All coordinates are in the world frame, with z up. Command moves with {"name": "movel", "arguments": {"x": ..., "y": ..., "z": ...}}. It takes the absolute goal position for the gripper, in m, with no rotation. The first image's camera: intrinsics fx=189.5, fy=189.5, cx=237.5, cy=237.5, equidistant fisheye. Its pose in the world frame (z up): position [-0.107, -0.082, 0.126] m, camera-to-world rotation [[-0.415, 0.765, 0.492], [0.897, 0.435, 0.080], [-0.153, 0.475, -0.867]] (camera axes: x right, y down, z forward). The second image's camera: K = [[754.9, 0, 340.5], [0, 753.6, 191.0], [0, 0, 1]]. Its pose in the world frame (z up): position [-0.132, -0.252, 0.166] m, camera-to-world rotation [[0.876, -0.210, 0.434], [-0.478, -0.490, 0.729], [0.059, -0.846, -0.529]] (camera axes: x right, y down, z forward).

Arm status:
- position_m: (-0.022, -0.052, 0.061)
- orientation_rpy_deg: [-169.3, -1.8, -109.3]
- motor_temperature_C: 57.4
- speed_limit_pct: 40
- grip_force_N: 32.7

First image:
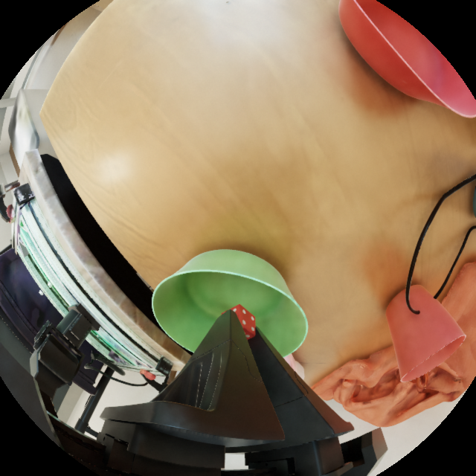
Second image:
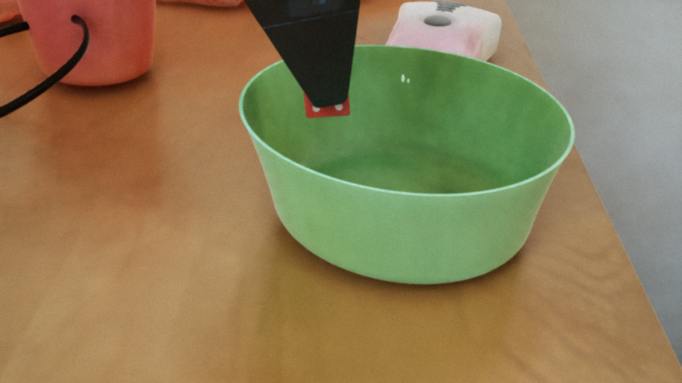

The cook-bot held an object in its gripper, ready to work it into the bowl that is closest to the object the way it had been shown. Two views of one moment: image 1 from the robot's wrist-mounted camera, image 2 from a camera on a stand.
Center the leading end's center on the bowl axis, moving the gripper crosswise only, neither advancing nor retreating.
{"name": "movel", "arguments": {"x": 0.013, "y": -0.048, "z": 0.061}}
